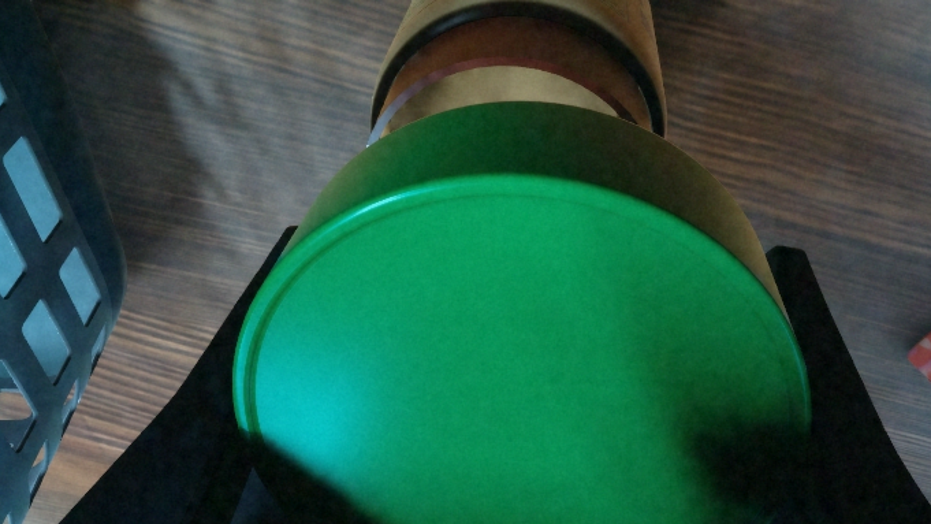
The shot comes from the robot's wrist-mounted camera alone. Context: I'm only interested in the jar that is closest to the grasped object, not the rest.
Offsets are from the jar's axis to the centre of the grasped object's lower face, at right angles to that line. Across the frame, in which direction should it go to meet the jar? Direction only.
left

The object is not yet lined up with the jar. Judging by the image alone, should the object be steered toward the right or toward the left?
Toward the left

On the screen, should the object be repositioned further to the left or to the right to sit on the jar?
It should be repositioned further to the left.

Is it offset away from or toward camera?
Toward

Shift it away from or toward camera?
Away

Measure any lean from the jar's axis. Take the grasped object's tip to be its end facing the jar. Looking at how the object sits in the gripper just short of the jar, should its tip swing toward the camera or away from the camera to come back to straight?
Its tip should swing 9° toward the camera.

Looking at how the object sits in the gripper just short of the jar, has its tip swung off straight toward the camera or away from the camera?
Its tip has swung 9° away from the camera.
